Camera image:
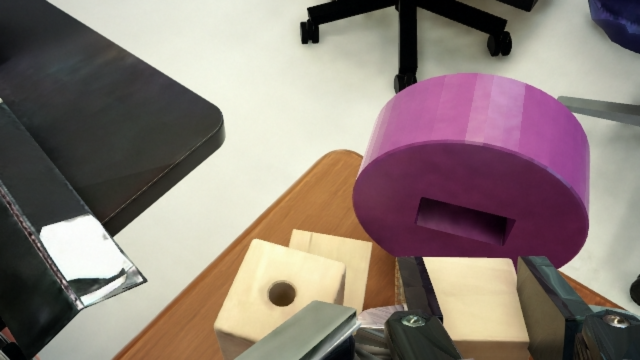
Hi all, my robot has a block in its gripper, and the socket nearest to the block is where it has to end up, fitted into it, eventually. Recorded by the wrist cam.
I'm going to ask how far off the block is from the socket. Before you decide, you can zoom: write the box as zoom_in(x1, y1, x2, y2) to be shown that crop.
zoom_in(320, 100, 580, 360)
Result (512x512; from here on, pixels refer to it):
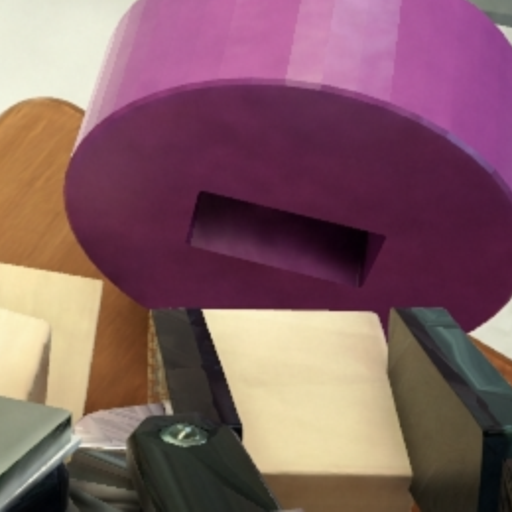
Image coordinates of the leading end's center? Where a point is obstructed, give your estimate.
[271, 339]
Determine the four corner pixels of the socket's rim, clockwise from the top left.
[199, 189], [387, 235], [361, 288], [184, 244]
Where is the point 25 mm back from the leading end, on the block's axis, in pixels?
[297, 479]
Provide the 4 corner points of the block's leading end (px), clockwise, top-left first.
[178, 306], [378, 308], [359, 370], [170, 368]
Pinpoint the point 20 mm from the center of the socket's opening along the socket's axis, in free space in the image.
[264, 338]
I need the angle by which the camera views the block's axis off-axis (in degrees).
51°
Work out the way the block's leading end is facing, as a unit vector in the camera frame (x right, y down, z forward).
[0.03, -0.66, 0.75]
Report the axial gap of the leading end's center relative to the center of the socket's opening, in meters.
0.0250 m
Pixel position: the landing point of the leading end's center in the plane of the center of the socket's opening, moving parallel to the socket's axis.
[292, 213]
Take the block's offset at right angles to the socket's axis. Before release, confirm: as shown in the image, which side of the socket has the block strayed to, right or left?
Right
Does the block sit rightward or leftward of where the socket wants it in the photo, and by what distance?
Rightward, 1.0 mm
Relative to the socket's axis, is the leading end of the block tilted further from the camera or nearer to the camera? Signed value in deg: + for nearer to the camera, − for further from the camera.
-9
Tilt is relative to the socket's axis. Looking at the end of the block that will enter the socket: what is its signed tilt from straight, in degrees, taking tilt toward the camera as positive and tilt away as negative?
-9°
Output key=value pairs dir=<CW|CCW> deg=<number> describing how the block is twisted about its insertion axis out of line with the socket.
dir=CCW deg=4
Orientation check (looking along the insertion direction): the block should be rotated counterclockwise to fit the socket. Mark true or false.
False
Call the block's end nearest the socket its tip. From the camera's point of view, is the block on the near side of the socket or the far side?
The near side.
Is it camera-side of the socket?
Yes.
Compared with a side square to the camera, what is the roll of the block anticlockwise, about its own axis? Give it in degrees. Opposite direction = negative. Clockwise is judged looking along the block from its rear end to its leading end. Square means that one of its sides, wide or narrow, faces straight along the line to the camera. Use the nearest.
-14
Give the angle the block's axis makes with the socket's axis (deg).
18°
